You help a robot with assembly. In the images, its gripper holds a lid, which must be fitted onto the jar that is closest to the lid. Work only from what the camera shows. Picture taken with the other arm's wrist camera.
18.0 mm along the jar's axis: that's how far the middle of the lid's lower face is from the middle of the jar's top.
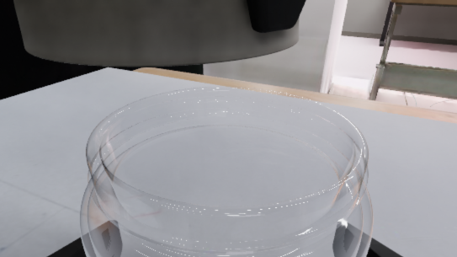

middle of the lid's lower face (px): (171,35)
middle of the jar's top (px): (229,124)
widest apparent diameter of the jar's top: 284 px
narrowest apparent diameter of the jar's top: 129 px
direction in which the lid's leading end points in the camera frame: [0.00, 0.87, 0.50]
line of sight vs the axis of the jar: 65°
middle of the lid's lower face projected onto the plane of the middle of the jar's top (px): (175,87)
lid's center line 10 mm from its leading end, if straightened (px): (169,2)
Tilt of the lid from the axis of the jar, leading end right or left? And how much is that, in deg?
right, 1°
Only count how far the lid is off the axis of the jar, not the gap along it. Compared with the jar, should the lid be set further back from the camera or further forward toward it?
Further forward
